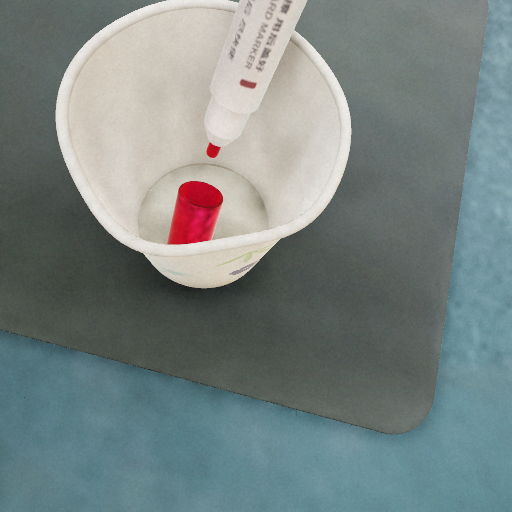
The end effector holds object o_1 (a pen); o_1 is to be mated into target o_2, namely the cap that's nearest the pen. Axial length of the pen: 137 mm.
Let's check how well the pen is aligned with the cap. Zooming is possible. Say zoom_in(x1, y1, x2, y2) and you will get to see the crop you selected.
zoom_in(40, 40, 270, 270)
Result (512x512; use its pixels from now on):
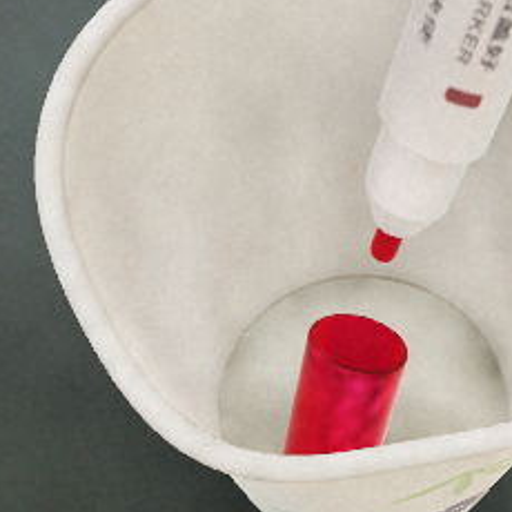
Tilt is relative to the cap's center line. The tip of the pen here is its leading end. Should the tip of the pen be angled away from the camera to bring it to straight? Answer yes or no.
no
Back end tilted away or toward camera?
toward
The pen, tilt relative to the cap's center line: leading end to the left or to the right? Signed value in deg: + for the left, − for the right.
6
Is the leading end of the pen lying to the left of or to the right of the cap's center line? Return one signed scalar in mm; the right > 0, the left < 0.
-0.1
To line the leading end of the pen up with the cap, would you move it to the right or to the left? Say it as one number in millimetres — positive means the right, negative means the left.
0.1
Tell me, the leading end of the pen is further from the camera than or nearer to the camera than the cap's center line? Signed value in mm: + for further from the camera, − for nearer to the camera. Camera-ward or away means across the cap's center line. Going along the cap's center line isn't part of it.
0.1
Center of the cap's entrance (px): (359, 342)
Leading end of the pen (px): (380, 257)
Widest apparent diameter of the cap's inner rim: 89 px
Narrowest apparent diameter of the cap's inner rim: 50 px
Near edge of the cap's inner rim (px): (352, 367)
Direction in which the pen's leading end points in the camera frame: [-0.36, 0.53, 0.77]
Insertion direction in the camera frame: [-0.28, 0.72, 0.63]
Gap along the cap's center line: 15.1 mm
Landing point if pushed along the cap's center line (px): (358, 341)
